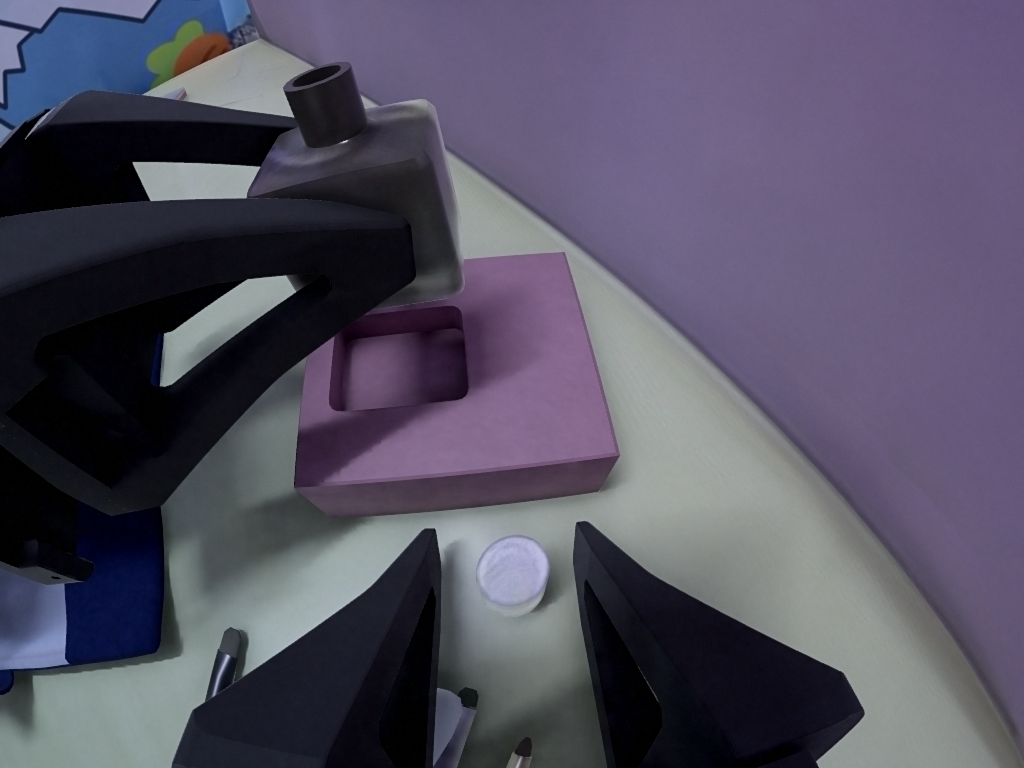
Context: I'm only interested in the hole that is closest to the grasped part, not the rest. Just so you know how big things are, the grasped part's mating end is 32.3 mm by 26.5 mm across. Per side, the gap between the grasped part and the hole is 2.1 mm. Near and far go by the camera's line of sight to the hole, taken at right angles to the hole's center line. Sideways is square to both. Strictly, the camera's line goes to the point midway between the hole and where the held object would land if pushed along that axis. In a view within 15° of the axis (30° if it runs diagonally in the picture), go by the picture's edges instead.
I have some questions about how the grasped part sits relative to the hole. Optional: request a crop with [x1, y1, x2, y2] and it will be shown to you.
[190, 10, 690, 510]
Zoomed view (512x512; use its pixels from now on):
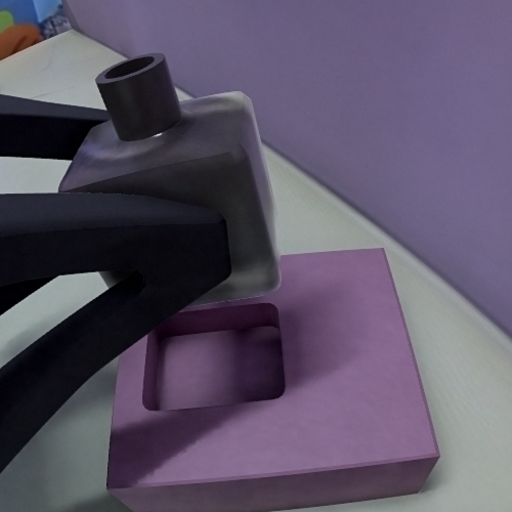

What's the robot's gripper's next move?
Tilt the grasped part's rear end 4 degrees right, pivoting on its lower end. Move the grasped part 4 mm left. Then guide it straight in.

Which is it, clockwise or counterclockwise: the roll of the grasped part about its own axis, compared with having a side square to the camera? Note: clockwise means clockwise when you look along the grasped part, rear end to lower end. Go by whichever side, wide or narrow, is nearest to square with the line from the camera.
Clockwise

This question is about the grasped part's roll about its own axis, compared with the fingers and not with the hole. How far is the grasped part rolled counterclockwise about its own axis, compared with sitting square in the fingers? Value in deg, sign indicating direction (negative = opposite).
-12
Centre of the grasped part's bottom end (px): x=203, y=261
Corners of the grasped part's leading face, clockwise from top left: x=142, y=233, x=277, y=210, x=283, y=298, x=123, y=322
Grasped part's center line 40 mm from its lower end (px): x=143, y=85
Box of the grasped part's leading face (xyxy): [123, 210, 283, 322]
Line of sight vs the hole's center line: 37 degrees
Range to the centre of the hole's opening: 12.3 cm
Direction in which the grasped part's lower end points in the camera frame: [0.06, 0.50, 0.86]
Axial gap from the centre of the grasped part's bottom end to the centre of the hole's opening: 32 mm
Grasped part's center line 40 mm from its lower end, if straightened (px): x=163, y=80
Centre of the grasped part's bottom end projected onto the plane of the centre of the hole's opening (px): x=227, y=350
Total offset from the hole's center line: 4 mm
